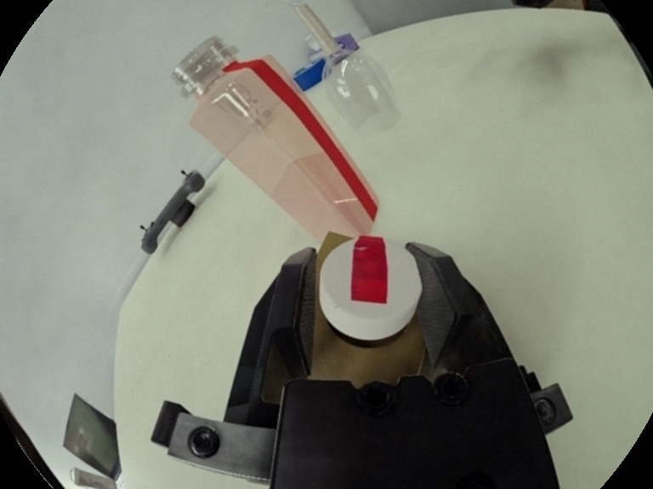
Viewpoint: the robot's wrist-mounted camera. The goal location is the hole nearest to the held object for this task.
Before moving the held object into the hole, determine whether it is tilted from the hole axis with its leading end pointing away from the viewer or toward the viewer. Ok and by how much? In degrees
7° toward

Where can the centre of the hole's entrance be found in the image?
(369, 303)

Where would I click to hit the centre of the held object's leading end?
(369, 293)

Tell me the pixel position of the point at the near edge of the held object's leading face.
(361, 339)

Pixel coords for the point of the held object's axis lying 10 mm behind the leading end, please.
(371, 280)

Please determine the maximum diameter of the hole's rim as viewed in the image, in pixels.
90

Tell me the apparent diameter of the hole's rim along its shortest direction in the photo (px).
83

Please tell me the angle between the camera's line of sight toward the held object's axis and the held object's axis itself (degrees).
30

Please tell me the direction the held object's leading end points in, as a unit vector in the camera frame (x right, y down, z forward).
[0.06, 0.66, 0.75]

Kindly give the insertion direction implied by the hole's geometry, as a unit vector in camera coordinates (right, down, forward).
[0.09, 0.56, 0.82]

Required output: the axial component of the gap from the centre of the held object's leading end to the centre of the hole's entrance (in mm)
12.4

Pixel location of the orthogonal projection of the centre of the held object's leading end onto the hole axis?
(371, 292)

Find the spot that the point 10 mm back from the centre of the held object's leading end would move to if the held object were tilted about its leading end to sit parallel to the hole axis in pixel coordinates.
(370, 283)

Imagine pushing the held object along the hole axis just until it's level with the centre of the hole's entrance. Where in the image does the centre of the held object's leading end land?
(367, 304)
